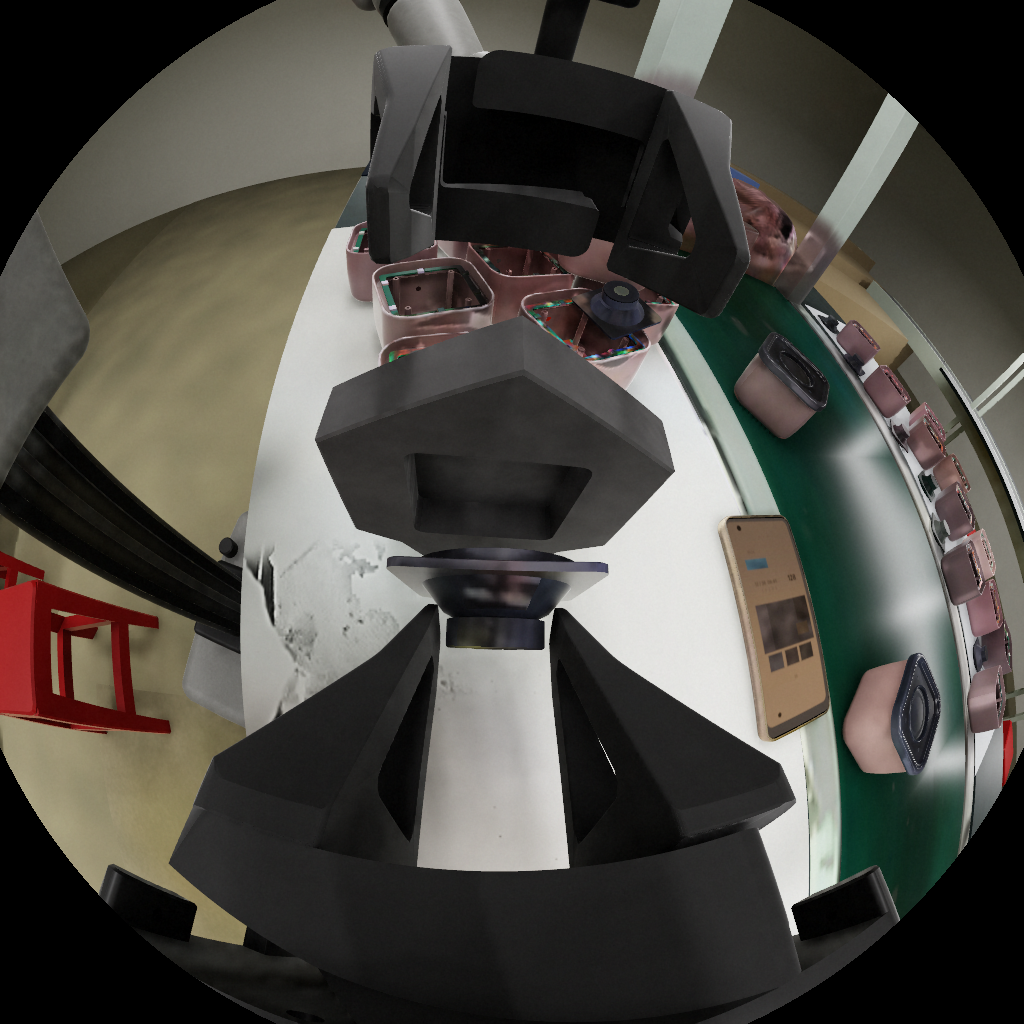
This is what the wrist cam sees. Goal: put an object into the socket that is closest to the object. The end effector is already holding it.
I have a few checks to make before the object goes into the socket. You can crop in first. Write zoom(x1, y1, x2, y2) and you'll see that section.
zoom(270, 250, 730, 710)
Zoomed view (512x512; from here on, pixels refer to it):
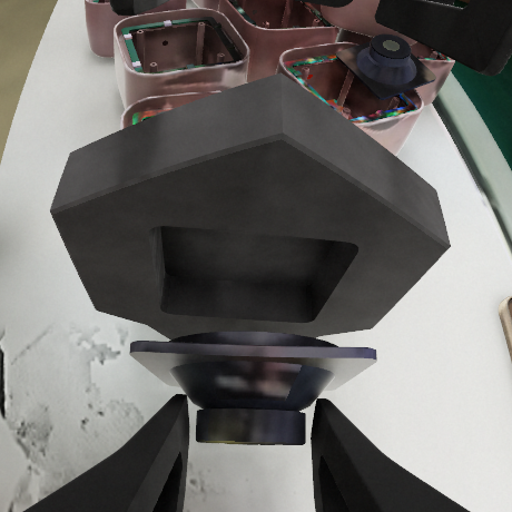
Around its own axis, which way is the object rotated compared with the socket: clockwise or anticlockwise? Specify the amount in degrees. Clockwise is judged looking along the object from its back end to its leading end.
anticlockwise, 6°
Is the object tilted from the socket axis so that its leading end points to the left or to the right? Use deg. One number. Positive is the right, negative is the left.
0
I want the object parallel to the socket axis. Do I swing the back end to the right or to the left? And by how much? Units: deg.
0°
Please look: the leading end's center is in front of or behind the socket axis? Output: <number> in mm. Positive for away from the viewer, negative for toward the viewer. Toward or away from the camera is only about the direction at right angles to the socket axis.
-5.3
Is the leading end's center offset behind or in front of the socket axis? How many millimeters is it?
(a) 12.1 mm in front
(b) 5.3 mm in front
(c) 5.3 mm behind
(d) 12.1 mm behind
b
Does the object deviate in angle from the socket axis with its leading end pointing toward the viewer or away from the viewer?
toward
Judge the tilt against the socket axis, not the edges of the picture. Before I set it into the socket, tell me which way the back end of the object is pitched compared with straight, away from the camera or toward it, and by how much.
Away from the camera by 6°
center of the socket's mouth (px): (245, 284)
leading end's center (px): (252, 350)
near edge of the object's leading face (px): (254, 326)
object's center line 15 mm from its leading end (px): (251, 407)
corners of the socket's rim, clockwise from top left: (147, 224), (363, 243), (312, 323), (161, 313)
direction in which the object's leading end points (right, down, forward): [0.02, -0.94, 0.35]
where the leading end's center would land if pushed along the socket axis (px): (254, 275)
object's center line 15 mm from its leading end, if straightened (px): (251, 406)
